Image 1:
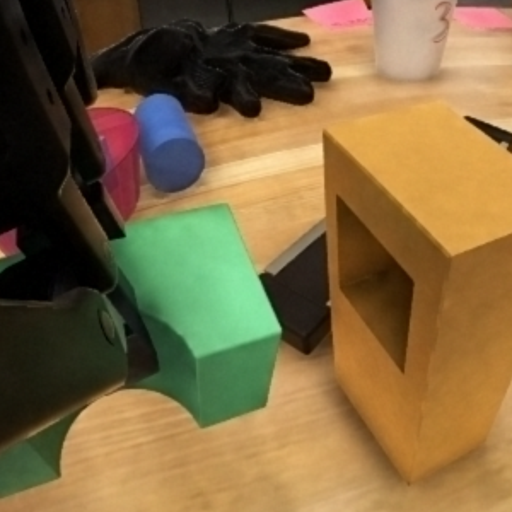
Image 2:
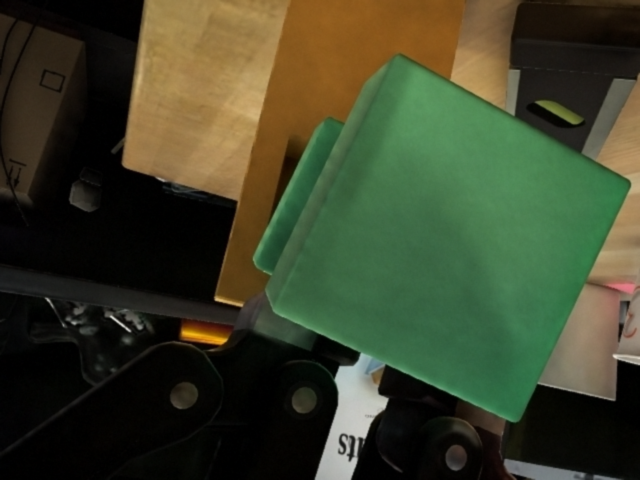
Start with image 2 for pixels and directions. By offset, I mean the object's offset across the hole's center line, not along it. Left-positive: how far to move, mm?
-3 mm
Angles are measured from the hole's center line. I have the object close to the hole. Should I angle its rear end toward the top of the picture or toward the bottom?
Top
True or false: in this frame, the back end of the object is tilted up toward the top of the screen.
False
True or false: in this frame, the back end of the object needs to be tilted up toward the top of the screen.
True
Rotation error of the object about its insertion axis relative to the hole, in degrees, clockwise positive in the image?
+12
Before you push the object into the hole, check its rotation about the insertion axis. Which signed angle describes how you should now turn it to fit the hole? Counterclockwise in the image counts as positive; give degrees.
+12°
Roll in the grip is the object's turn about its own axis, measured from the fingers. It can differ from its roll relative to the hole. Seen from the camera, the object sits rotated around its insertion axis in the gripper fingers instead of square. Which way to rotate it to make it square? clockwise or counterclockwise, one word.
counterclockwise
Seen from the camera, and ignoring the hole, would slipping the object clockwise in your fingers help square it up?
No
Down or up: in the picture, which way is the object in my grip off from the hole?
down
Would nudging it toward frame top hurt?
No
